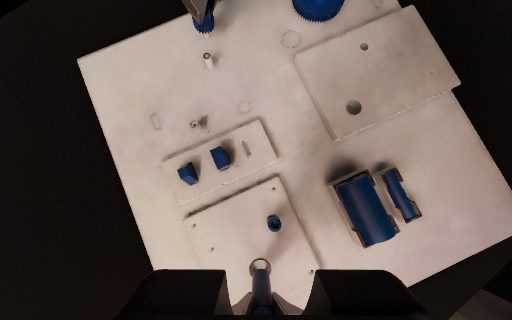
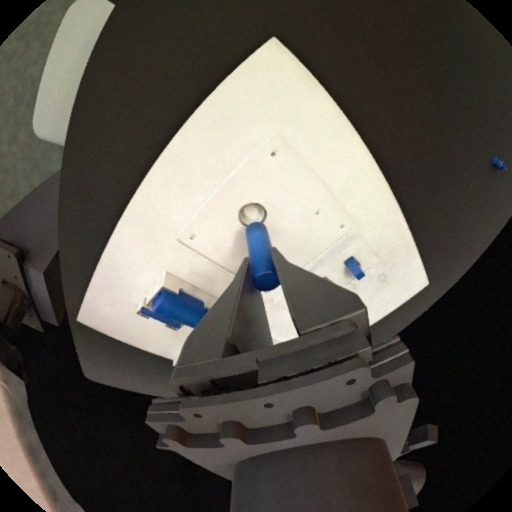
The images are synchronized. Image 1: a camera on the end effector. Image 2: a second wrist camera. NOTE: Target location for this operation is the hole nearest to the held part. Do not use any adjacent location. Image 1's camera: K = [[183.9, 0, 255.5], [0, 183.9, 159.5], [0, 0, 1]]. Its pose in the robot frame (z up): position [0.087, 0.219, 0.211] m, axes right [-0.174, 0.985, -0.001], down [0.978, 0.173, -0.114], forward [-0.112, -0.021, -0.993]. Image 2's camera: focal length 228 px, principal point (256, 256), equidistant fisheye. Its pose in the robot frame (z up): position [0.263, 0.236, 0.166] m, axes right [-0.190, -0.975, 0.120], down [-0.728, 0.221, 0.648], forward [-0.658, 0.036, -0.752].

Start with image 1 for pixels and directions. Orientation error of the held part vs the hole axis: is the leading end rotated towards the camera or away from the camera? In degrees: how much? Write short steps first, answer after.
If it were straight, the held part would be seen about 26° from end-on
It's seen about 26° from end-on
Its back end leans 26 - 26 = 0°
Final answer: 0°

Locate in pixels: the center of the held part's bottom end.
(260, 277)

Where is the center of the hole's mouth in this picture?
(260, 269)

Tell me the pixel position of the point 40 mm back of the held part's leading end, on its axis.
(262, 308)

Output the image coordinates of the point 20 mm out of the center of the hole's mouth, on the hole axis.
(260, 280)

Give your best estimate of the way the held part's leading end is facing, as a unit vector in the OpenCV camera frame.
[0.01, 0.11, 0.99]

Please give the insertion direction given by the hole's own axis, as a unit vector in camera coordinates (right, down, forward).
[0.00, 0.11, 0.99]

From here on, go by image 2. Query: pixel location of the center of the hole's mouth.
(252, 215)

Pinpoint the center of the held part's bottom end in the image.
(256, 231)

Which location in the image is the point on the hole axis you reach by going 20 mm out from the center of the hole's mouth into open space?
(255, 230)

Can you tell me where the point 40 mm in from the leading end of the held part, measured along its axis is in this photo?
(264, 270)

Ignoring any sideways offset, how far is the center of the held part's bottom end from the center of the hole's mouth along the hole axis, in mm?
18.8 mm

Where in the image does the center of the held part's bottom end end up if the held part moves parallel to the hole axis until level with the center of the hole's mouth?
(253, 217)

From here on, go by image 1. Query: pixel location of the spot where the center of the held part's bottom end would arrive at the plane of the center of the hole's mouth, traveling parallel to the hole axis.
(260, 267)

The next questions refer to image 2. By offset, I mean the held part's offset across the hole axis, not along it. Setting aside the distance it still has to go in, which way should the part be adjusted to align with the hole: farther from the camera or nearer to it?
Nearer

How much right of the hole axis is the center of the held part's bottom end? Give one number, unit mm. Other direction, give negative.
0.4
